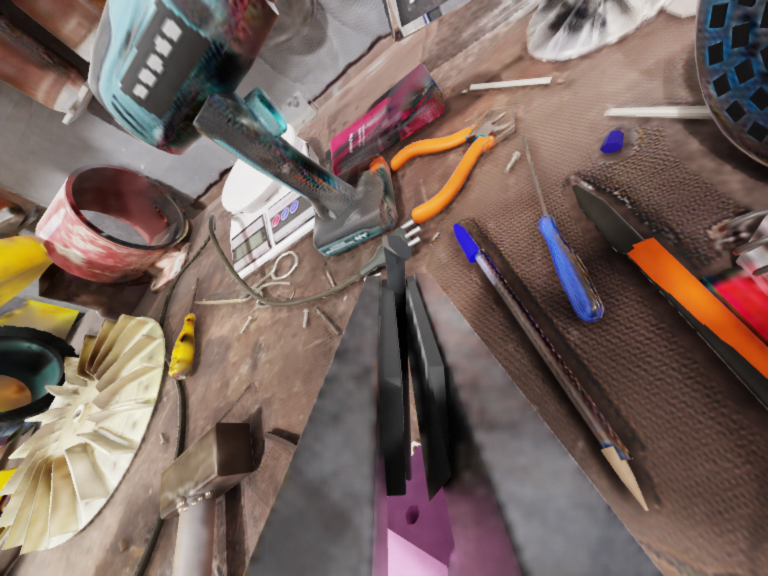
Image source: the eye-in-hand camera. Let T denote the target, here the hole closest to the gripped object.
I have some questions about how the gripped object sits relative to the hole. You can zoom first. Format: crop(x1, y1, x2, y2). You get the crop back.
crop(300, 370, 490, 560)
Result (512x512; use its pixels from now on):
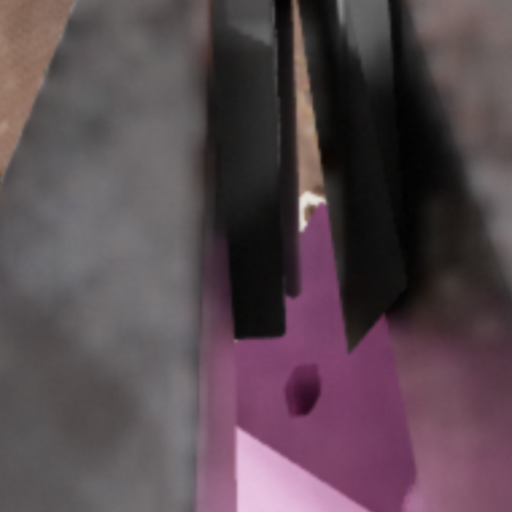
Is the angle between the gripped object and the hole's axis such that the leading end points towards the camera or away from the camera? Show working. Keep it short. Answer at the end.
Leading end at (296, 294)
30 mm back along its center line: (278, 48)
If it were straight, that would be at (282, 42)
The difference has a component of 5.5 px towards the camera
At about 5.86 px/mm, that's 5.5 / 5.86 = 0.9 mm
Its tail end leans asin(0.9 / 30) = 2° that way, so its leading end points away from the camera
Answer: Away
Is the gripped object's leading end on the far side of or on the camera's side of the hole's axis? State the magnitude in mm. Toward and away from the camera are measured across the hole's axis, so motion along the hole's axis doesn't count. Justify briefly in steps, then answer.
Leading end at (296, 294), hole at (303, 388)
Gap along the axis ≈ 10.5 mm
Pushed straight in, it lands at (301, 373)
Its miss has a component of 15.0 px away from the camera
Scale that way ≈ 9.6 px/mm
Offset = 15.0 / 9.6 = 1.6 mm
Answer: 1.6 mm to the far side
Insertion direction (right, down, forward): [0.07, 0.98, 0.20]
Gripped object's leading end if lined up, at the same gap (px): (298, 308)
